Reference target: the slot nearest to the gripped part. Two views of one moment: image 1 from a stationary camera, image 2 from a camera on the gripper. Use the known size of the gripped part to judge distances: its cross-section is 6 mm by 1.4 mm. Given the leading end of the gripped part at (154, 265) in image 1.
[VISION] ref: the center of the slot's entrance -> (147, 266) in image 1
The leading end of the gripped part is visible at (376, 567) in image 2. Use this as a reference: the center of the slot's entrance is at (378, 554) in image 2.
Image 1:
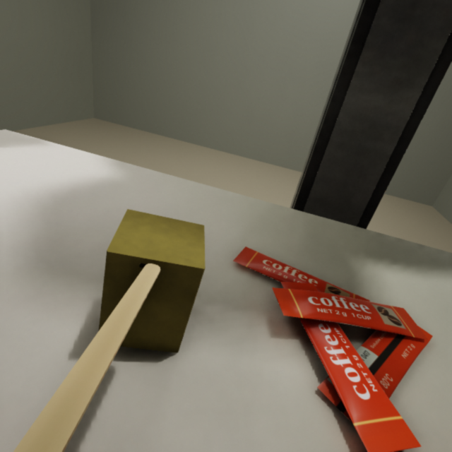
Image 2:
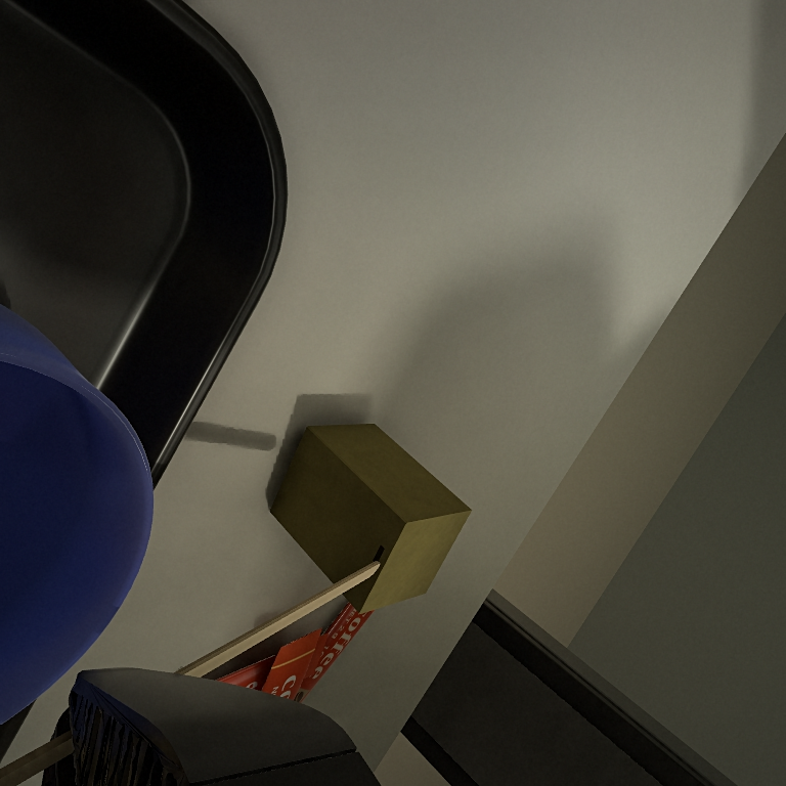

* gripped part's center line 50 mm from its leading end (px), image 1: (100, 352)
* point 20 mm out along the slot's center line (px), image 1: (138, 304)
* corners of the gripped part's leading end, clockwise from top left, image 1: (148, 262), (161, 266), (160, 269), (147, 265)
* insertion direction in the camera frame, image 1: [-0.08, -0.50, 0.86]
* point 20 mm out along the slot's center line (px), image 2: (333, 565)
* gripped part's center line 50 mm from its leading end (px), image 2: (293, 614)
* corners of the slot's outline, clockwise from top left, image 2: (380, 544), (384, 548), (376, 564), (372, 560)
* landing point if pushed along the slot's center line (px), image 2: (380, 565)
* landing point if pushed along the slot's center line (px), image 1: (155, 262)

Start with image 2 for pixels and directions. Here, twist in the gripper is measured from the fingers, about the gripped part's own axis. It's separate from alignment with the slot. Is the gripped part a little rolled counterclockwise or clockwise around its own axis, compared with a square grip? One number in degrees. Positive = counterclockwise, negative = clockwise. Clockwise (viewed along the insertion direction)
-9

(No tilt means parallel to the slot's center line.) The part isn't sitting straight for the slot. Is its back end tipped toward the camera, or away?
Toward

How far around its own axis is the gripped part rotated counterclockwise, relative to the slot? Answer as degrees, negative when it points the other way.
-4
